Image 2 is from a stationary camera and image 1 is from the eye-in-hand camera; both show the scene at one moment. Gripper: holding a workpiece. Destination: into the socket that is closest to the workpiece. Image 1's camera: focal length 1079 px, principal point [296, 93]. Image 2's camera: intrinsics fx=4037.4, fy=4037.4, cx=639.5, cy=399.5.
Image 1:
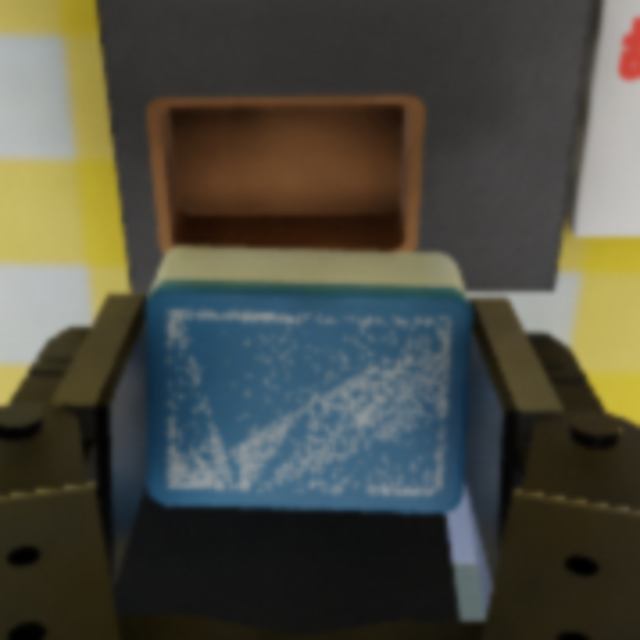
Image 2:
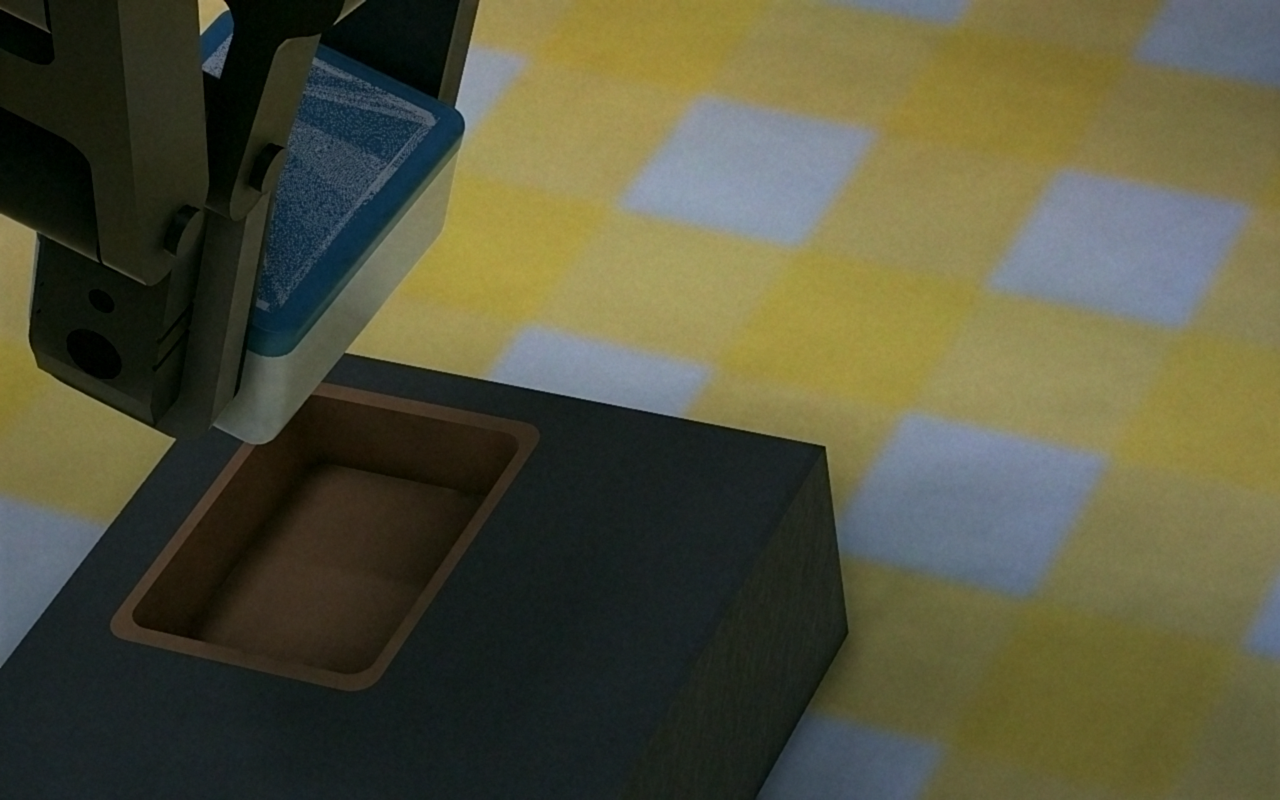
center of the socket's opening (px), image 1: [287, 181]
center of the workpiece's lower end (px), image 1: [307, 343]
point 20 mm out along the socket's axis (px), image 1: [285, 252]
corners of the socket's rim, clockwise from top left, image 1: [159, 106], [411, 104], [404, 250], [172, 252]
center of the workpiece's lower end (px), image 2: [238, 284]
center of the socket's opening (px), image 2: [328, 528]
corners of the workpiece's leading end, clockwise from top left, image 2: [216, 122], [446, 234], [262, 459], [21, 338]
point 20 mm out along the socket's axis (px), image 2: [298, 398]
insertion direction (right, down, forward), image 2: [0.12, 0.76, 0.63]
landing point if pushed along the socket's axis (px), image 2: [300, 544]
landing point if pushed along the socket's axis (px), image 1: [306, 190]

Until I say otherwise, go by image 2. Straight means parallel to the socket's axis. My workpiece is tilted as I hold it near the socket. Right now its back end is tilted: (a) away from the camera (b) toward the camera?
b

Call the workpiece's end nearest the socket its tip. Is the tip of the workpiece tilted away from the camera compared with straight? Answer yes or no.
yes

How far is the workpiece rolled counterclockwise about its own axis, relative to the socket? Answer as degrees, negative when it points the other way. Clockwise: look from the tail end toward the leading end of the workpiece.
-2

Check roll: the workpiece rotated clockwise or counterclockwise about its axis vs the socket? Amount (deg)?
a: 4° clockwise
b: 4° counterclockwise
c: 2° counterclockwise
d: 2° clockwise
d

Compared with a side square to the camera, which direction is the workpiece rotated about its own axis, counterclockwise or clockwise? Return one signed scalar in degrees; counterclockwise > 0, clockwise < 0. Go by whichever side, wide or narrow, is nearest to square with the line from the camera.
-24

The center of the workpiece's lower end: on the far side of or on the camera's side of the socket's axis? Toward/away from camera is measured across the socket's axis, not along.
camera's side

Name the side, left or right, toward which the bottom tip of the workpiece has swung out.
left

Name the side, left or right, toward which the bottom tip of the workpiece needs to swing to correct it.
right

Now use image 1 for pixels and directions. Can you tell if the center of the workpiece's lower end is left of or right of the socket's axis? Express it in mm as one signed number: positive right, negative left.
3.6

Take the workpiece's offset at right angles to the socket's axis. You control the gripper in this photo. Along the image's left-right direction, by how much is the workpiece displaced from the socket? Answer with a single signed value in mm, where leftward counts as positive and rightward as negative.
-3.6 mm

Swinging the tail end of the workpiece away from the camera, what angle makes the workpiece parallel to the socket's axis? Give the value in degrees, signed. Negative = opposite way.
19

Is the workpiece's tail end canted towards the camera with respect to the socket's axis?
yes
